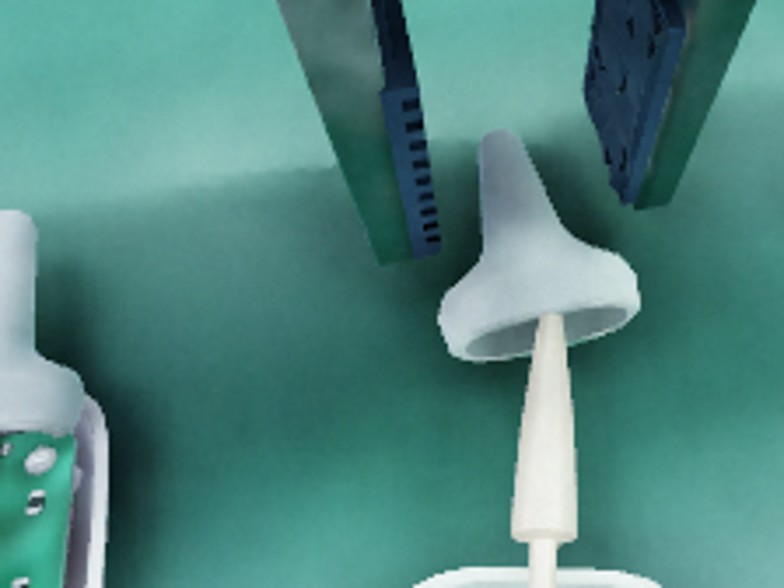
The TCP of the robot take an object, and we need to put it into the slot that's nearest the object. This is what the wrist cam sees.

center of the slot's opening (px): [547, 331]
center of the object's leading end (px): [550, 318]
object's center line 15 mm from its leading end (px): [546, 442]
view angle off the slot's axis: 64°
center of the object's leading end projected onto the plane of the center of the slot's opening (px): [547, 305]
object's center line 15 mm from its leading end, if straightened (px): [582, 437]
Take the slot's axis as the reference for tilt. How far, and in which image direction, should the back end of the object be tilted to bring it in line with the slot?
16° to the right
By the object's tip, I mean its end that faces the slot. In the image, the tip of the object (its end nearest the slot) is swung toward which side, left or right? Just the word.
right
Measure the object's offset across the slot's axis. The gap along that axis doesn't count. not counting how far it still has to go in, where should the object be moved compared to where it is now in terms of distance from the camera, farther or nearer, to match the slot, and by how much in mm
farther, 6.8 mm
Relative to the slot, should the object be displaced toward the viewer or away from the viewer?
Away from the viewer
